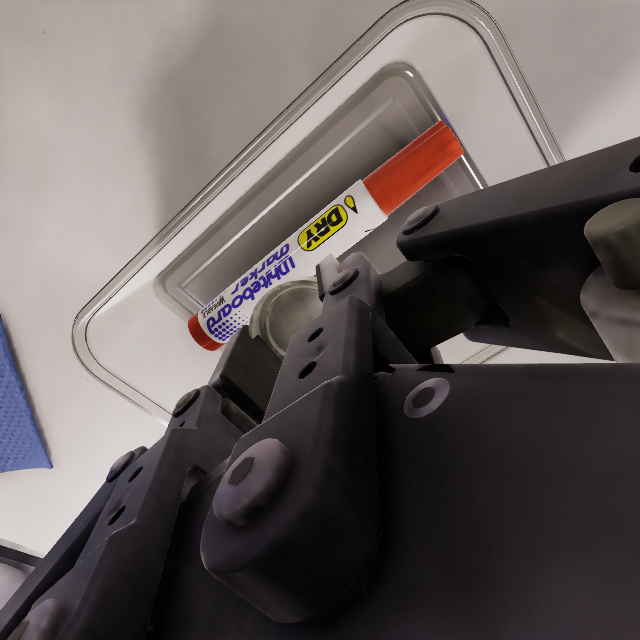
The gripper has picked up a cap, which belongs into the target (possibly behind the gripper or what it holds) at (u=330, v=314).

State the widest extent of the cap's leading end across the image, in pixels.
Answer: 98 px

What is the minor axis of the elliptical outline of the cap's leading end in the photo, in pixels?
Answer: 93 px

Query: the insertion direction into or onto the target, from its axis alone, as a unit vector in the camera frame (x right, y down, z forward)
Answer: [-0.04, -0.52, 0.85]

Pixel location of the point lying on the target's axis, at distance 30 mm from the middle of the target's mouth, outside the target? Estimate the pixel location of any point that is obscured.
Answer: [336, 368]

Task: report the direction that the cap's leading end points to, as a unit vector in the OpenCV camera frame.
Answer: [0.03, -0.27, 0.96]

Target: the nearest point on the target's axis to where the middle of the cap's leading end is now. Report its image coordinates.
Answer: [331, 325]

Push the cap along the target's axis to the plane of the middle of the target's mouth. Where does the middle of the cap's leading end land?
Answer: [304, 312]

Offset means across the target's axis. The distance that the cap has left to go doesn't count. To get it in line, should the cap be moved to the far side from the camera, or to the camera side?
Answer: To the far side from the camera, 1.3 mm.

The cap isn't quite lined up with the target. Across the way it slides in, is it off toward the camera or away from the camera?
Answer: toward

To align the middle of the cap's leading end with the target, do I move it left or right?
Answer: Right

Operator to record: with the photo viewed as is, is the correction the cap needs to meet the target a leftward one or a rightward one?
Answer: Rightward

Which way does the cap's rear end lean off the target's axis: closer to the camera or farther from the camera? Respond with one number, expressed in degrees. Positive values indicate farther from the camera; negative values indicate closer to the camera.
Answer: -16

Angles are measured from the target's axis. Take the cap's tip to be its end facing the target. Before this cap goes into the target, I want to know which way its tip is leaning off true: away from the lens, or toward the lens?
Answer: Away from the lens

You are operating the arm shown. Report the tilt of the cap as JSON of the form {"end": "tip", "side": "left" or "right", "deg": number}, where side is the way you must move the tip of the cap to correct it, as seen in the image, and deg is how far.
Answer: {"end": "tip", "side": "left", "deg": 3}
